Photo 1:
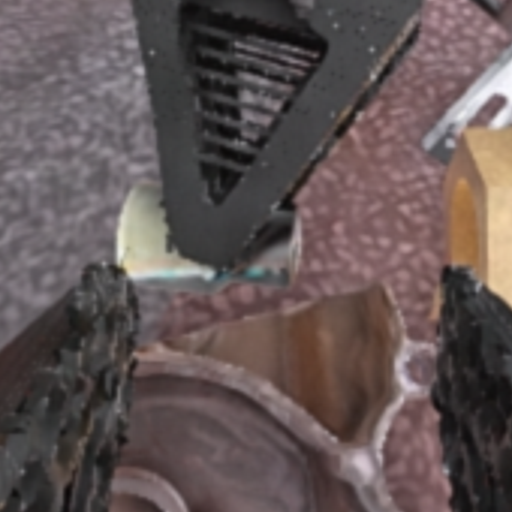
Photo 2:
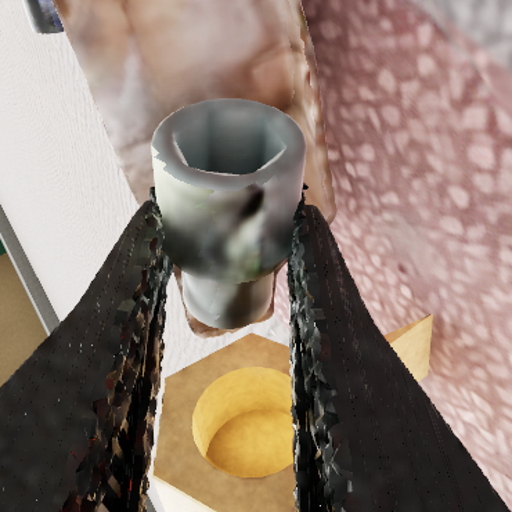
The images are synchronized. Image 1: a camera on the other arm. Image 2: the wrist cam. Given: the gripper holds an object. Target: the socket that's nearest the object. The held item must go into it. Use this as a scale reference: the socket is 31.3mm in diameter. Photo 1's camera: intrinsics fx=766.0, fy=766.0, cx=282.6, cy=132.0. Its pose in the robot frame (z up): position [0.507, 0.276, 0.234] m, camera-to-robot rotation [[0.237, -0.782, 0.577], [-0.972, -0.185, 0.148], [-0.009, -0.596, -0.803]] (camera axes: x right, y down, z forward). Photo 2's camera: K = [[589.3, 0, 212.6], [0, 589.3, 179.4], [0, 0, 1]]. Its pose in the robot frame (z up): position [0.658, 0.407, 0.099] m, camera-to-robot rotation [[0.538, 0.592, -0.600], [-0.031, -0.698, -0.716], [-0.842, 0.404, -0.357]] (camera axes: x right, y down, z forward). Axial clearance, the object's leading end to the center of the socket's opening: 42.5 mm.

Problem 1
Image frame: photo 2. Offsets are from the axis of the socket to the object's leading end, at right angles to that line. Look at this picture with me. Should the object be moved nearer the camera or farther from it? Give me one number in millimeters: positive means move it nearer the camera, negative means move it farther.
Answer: +2.3 mm
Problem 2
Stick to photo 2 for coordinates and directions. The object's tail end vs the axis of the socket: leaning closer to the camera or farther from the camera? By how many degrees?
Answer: 7° closer
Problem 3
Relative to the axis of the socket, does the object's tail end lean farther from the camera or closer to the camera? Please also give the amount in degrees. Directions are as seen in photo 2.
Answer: 7° closer
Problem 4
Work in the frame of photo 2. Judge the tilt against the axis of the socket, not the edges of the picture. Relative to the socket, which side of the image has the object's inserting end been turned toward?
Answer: Left
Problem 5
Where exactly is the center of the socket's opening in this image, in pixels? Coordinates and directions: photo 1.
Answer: [463, 240]
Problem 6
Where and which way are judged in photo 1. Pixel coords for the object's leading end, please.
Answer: [295, 250]
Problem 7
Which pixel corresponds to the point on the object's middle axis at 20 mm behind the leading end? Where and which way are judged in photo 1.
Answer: [218, 241]
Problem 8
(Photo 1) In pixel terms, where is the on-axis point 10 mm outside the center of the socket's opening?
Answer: [423, 241]
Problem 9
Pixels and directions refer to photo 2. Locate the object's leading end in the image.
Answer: [227, 294]
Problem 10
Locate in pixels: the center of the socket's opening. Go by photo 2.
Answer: [252, 417]
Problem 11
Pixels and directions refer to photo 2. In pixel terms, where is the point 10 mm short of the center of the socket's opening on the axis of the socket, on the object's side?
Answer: [247, 393]
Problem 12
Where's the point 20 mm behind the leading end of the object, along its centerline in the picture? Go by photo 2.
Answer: [228, 230]
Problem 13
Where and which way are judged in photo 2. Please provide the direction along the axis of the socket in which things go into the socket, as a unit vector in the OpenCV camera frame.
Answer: [0.16, 0.82, 0.56]
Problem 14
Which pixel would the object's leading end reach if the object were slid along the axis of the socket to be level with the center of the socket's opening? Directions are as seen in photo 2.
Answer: [250, 409]
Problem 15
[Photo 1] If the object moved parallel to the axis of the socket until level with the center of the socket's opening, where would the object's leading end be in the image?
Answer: [463, 250]
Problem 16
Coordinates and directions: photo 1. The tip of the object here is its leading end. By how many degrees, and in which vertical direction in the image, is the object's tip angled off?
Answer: 6° down
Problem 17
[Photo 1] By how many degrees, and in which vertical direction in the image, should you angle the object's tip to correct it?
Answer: 6° up
